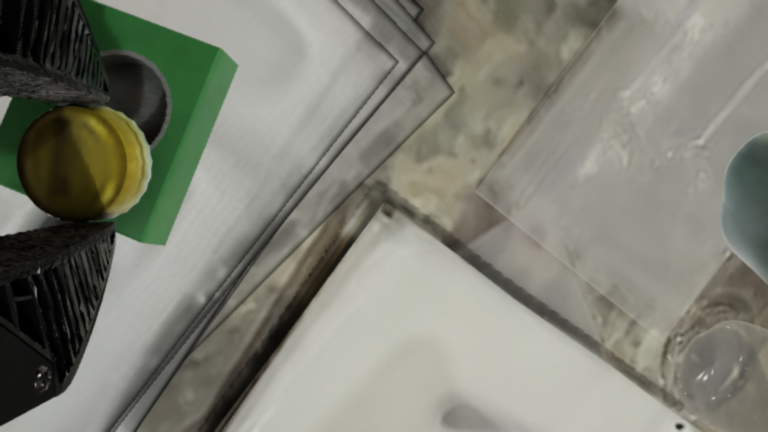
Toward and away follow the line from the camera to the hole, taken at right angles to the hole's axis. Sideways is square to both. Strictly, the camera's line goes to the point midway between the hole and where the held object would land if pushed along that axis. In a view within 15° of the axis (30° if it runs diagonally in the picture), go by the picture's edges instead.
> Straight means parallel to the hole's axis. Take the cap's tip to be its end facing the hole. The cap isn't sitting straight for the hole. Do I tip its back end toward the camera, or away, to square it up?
Away

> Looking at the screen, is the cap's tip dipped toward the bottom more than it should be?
No

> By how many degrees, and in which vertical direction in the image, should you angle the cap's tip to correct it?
8° down

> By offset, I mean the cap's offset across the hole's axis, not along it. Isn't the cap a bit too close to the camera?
Yes

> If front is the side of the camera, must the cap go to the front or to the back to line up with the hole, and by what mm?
To the back, 8.8 mm.

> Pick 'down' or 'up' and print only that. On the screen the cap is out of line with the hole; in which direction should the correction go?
up
